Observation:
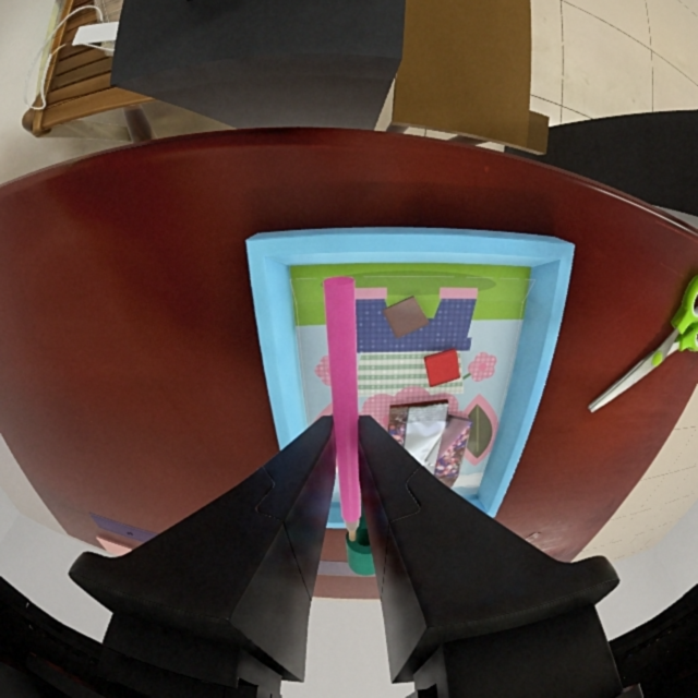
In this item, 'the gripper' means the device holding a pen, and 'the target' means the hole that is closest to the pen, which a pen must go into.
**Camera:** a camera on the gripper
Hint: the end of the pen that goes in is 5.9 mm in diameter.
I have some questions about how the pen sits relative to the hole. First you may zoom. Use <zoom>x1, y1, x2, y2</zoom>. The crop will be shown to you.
<zoom>290, 470, 400, 580</zoom>
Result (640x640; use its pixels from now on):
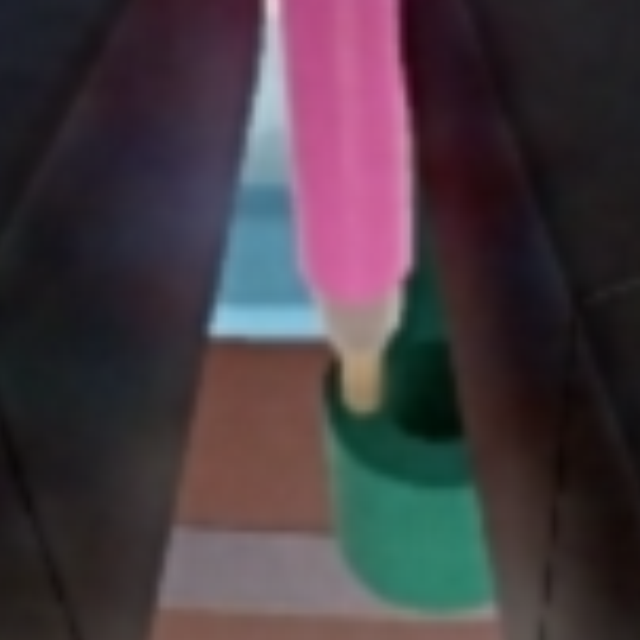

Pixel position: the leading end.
(363, 398)

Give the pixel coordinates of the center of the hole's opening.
(442, 389)

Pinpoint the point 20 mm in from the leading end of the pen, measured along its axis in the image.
(355, 250)

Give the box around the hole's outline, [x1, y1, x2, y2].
[378, 338, 505, 442]

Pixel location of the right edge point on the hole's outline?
(505, 387)

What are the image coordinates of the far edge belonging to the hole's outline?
(439, 338)

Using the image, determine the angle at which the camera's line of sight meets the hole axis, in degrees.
31

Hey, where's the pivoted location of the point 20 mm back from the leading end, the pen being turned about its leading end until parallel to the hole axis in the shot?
(354, 248)

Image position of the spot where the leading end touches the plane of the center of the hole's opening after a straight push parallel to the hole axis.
(363, 403)

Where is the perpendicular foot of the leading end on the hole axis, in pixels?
(442, 385)

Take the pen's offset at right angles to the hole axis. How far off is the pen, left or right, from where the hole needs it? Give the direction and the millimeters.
5.7 mm left

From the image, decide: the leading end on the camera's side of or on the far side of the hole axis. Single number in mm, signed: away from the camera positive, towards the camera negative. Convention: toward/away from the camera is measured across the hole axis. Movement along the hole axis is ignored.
-0.9

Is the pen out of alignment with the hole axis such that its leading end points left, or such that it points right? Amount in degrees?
0°
